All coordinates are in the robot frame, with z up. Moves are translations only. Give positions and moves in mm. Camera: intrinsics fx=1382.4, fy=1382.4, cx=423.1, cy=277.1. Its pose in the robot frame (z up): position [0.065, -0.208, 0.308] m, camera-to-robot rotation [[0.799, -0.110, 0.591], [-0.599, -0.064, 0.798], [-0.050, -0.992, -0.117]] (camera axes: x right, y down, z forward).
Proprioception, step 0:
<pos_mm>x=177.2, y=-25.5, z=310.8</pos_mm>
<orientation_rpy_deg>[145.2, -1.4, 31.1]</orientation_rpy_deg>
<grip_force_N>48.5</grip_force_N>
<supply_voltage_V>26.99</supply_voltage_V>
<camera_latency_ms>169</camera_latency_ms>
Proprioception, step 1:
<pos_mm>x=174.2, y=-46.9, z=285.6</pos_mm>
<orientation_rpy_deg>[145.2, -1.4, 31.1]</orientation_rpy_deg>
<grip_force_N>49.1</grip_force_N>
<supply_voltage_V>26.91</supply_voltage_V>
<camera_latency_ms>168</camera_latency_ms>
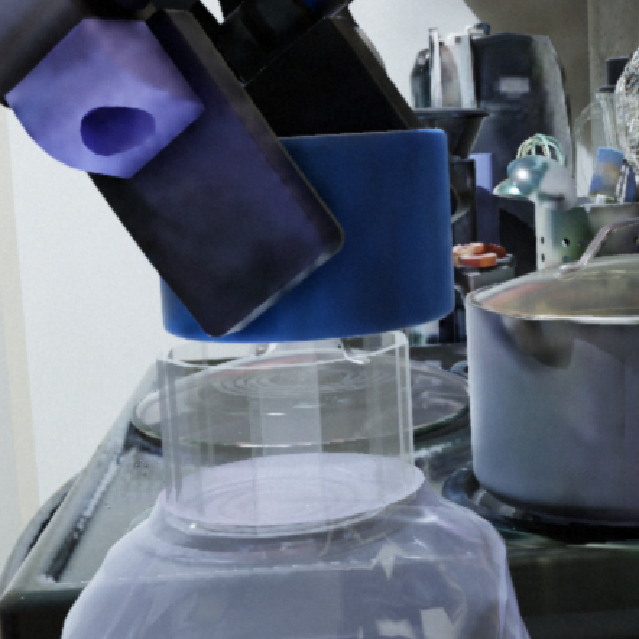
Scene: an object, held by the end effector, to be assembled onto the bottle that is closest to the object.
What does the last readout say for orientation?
[145.2, -1.4, 31.1]
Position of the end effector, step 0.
x=177.2, y=-25.5, z=310.8
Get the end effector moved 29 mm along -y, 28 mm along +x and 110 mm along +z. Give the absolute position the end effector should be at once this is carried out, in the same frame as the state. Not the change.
x=202.2, y=-75.9, z=395.6
